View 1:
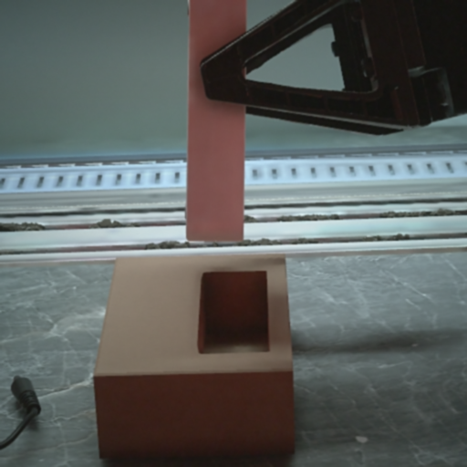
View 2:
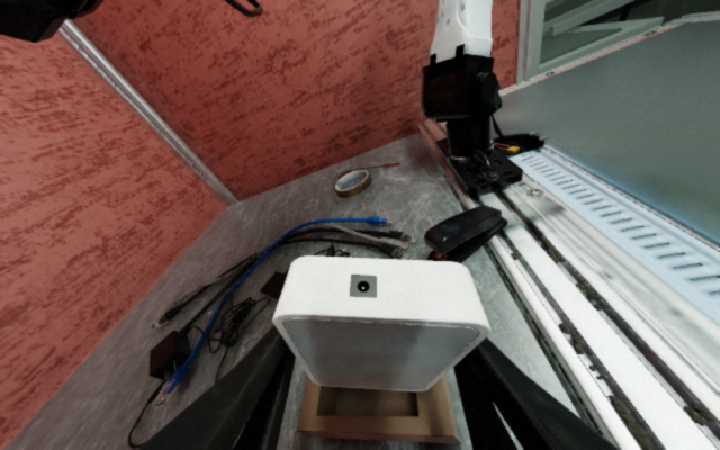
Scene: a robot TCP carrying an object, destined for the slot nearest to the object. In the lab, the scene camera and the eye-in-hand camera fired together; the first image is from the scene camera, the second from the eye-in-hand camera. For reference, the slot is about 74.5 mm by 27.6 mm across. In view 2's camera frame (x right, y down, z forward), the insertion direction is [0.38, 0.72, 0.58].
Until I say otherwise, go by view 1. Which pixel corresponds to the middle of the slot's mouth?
(233,309)

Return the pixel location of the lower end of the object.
(216,241)

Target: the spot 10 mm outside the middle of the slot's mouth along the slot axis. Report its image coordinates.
(232,287)

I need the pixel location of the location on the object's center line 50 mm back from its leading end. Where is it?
(217,116)

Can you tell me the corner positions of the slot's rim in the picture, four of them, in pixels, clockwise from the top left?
(201,272), (266,270), (269,352), (196,354)

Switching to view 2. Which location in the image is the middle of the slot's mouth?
(364,390)

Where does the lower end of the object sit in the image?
(369,368)

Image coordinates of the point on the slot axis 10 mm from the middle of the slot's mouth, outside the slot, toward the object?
(359,386)

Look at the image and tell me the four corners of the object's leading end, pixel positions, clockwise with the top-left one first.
(326,347), (413,352), (418,392), (320,386)

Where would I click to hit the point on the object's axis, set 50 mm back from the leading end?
(373,341)

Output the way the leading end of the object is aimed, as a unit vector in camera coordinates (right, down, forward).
[0.00, 0.73, 0.68]

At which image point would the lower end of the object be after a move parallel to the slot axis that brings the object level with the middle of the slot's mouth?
(381,379)

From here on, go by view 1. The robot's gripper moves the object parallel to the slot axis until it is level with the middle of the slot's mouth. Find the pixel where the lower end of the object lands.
(218,296)

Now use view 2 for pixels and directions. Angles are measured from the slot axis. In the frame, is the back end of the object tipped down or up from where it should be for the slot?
down

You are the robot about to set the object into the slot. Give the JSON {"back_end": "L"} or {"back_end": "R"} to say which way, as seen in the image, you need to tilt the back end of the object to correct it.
{"back_end": "L"}

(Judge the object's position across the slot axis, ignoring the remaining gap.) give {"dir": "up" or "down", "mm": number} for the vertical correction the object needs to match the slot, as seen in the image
{"dir": "down", "mm": 5.5}

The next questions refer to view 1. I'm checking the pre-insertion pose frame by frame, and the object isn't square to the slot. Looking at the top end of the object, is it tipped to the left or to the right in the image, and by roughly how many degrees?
To the right, about 3°
